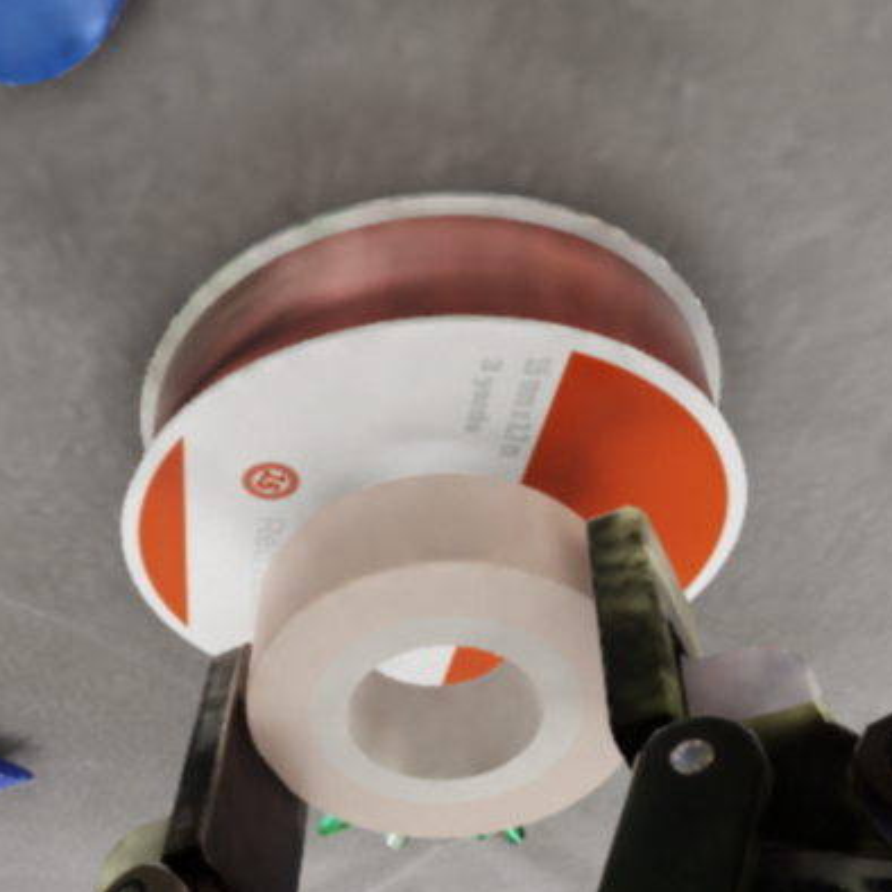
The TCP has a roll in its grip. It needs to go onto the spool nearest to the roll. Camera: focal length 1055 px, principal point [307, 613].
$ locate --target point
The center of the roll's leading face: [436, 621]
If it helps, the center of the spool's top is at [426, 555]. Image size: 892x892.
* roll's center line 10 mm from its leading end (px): [440, 669]
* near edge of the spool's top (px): [409, 325]
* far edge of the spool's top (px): [436, 696]
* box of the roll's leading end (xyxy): [257, 470, 622, 743]
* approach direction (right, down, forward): [0.00, -0.85, 0.53]
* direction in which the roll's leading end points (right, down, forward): [0.04, -0.66, 0.75]
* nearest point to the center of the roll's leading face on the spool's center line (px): [433, 652]
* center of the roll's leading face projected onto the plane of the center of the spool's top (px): [429, 523]
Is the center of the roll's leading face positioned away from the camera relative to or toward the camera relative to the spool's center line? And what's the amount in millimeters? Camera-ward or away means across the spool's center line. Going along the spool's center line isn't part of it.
8.8 mm toward
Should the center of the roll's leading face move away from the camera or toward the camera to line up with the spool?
away
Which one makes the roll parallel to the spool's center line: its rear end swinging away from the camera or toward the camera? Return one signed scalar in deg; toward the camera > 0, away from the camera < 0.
-17
